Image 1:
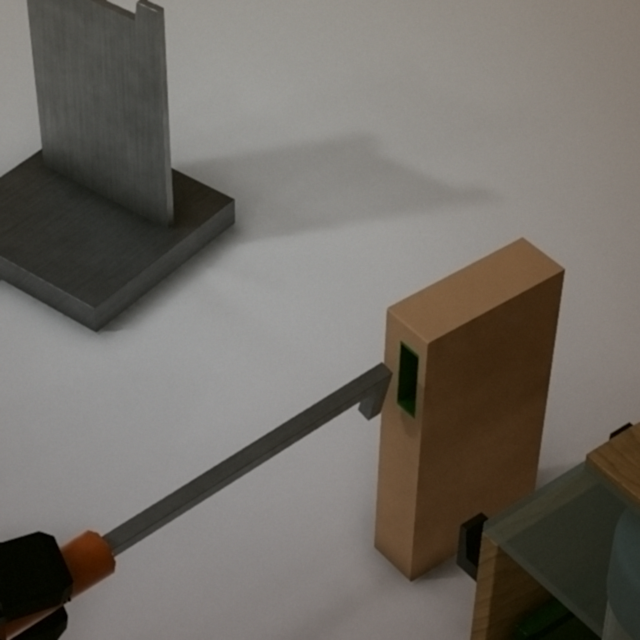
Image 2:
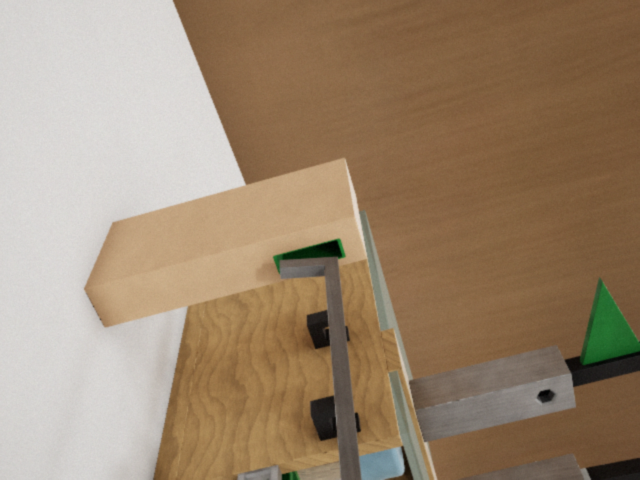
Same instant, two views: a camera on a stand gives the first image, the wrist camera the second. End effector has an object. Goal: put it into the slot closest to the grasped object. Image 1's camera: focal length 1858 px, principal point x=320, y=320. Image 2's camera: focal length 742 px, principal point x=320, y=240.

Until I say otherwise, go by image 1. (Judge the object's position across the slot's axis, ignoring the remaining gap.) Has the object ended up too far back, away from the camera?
Yes
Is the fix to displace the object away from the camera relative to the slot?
No
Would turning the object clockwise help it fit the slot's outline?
No.
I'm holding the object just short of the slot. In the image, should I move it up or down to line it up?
down
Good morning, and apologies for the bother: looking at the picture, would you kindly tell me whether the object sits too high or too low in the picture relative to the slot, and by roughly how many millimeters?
Too high, by 1.7 mm
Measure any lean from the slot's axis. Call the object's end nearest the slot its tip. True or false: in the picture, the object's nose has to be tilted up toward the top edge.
False
